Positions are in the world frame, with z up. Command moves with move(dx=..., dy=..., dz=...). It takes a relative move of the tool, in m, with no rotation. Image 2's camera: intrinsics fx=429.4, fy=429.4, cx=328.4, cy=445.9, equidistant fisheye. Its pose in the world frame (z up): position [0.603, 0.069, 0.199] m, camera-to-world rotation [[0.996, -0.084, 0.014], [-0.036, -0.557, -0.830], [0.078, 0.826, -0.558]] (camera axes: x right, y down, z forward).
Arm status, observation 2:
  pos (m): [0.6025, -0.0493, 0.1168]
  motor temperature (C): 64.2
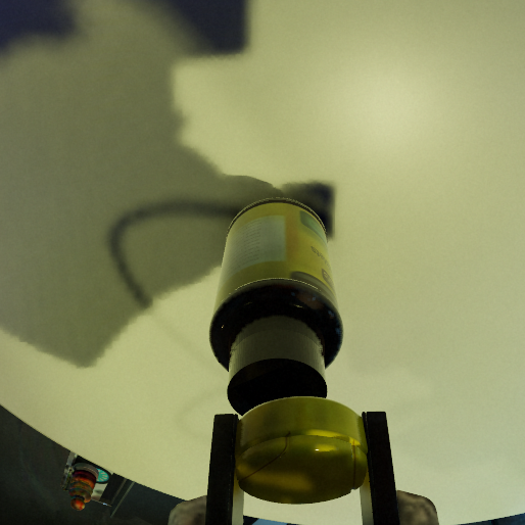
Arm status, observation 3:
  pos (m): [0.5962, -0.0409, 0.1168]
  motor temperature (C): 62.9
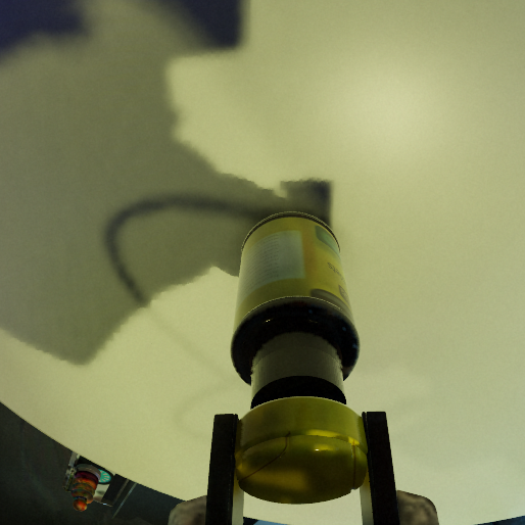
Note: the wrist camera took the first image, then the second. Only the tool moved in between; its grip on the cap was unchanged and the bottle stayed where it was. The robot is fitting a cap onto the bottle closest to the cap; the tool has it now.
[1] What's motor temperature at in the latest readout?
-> 62.9 C

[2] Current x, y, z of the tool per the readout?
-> [0.5962, -0.0409, 0.1168]
